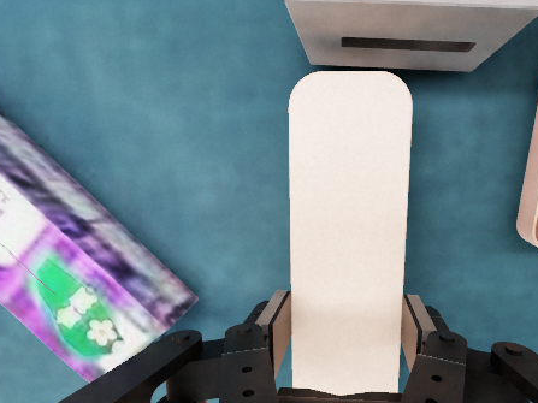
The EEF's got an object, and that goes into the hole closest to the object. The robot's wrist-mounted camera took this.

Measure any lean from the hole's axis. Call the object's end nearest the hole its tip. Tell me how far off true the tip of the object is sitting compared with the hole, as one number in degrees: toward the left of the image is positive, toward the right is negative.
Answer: 3°
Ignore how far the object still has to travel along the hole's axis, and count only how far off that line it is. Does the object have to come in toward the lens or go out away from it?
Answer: out
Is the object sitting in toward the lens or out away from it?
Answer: in
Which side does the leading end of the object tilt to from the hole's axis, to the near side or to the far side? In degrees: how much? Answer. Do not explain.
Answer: far side, 1°
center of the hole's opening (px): (406, 44)
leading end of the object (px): (350, 72)
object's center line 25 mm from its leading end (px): (349, 136)
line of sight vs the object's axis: 74°
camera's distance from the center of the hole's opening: 16.2 cm
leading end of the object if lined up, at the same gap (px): (402, 79)
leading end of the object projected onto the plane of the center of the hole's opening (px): (352, 36)
